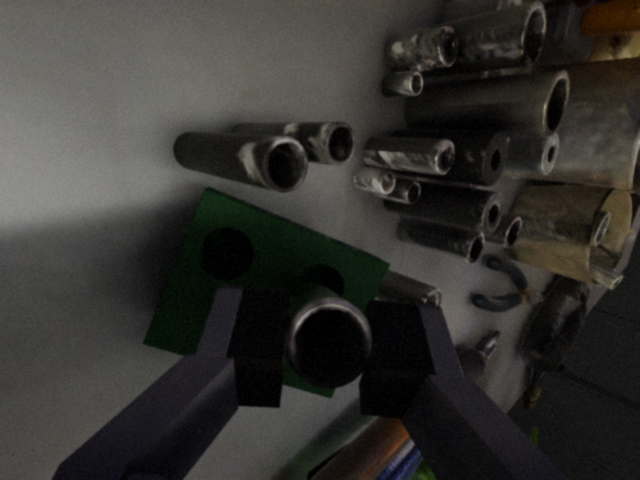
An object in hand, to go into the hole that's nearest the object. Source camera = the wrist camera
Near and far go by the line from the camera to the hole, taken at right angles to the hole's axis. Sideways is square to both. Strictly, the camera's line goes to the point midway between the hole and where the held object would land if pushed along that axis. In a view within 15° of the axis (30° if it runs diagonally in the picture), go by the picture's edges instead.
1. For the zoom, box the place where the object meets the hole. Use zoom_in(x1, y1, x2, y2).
zoom_in(180, 230, 430, 480)
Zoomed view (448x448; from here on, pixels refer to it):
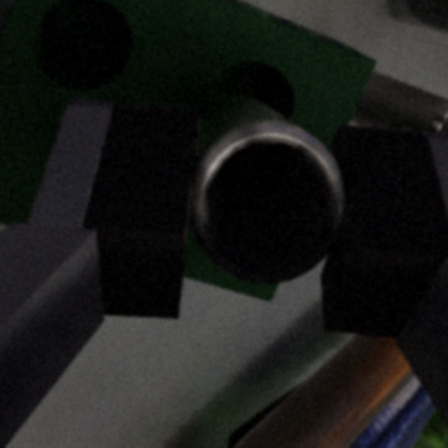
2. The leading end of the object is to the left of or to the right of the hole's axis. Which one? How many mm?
Left, 5.5 mm
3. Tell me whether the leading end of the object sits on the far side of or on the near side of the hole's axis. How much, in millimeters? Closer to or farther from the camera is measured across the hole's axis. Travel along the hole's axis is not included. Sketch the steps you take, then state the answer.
Leading end at (238, 136), hole at (250, 105)
Gap along the axis ≈ 2.6 mm
Pushed straight in, it lands at (236, 132)
Its miss has a component of 14.5 px to the far side
Scale that way ≈ 4.52 px/mm
Offset = 14.5 / 4.52 = 3.2 mm
Final answer: Far side, 3.2 mm
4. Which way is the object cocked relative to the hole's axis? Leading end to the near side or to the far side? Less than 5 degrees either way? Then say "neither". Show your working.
If it were straight, the object would be seen about 22° from end-on
It's seen about 7° from end-on
Its tail end leans 22 - 7 = 15° to the near side, so its leading end points to the far side
Final answer: Far side
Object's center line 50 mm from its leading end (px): (259, 182)
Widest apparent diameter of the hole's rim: 91 px
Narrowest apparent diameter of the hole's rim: 85 px
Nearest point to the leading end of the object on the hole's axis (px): (253, 109)
